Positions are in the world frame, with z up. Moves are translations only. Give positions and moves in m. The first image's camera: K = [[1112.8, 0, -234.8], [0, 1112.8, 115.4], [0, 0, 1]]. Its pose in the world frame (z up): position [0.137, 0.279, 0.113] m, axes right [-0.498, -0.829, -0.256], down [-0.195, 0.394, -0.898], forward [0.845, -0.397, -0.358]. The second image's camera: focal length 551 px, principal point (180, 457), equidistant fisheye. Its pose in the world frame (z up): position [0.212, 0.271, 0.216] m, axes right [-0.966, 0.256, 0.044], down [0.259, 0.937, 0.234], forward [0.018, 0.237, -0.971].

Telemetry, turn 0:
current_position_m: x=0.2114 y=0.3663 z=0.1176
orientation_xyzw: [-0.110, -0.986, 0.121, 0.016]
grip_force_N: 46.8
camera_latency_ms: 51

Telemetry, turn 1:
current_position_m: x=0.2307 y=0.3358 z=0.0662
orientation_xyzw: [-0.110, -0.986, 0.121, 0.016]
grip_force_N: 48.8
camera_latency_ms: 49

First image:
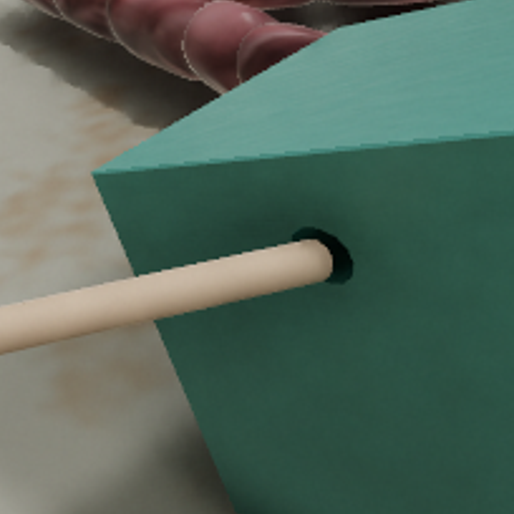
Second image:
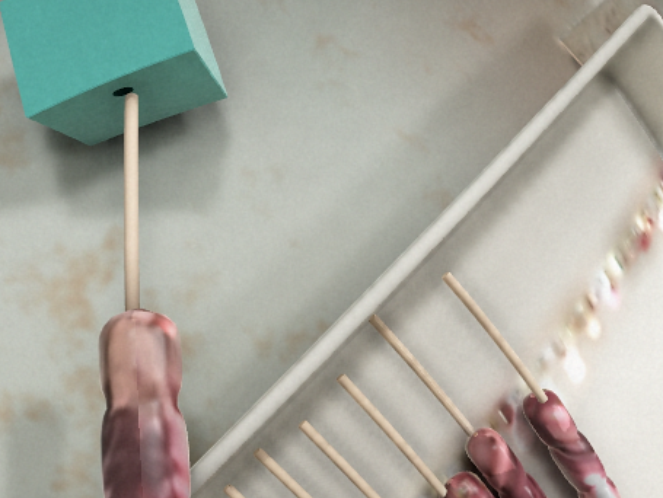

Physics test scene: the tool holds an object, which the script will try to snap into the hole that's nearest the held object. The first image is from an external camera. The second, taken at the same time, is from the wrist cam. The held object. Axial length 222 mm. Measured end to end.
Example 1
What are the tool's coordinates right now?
x=0.2307 y=0.3358 z=0.0662
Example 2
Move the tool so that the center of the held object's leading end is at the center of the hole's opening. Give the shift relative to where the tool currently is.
x=0.0020 y=-0.0029 z=-0.0019
